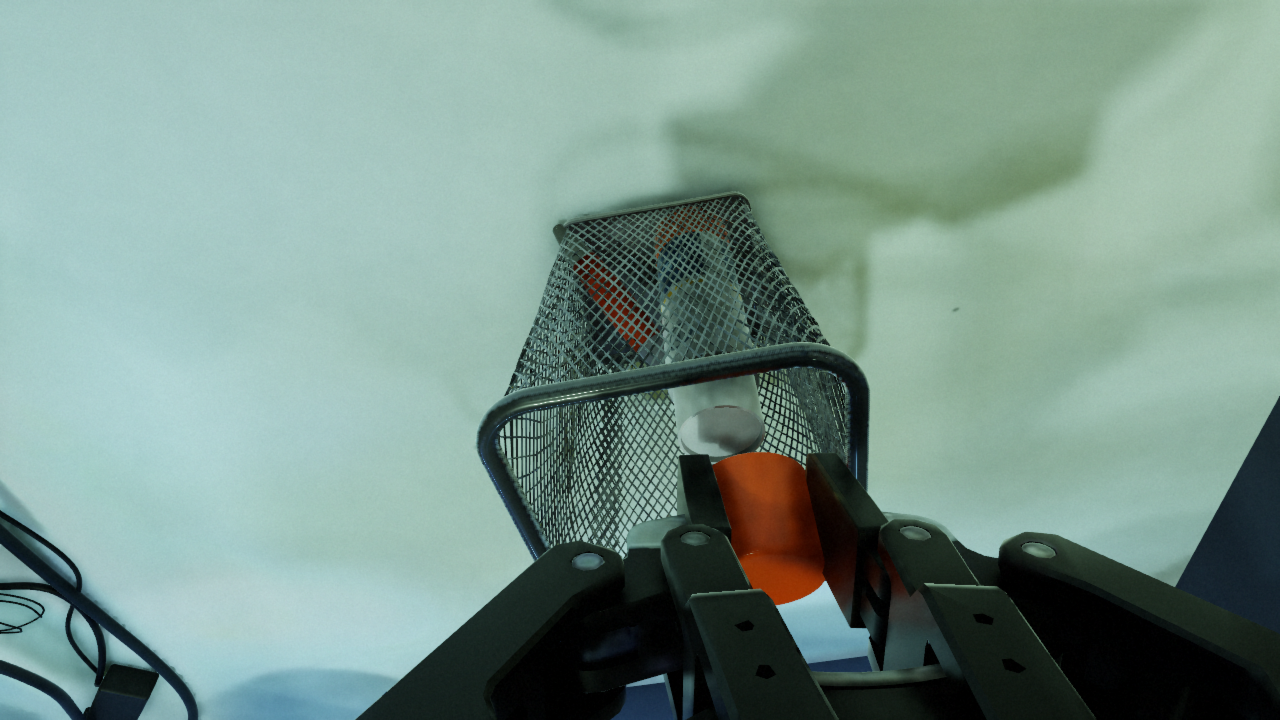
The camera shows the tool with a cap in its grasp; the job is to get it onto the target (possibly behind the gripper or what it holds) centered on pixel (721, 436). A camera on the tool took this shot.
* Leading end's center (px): (751, 485)
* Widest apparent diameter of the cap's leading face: 112 px
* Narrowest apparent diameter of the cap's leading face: 63 px
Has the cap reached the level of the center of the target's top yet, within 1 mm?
No
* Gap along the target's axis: 20 mm
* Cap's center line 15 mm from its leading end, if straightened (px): (761, 537)
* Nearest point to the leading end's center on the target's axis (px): (731, 496)
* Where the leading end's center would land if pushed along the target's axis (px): (739, 424)
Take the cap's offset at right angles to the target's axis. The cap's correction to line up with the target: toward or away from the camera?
Away
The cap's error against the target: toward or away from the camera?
Toward
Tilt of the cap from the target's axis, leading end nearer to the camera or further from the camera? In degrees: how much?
4° nearer
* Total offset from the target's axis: 6 mm
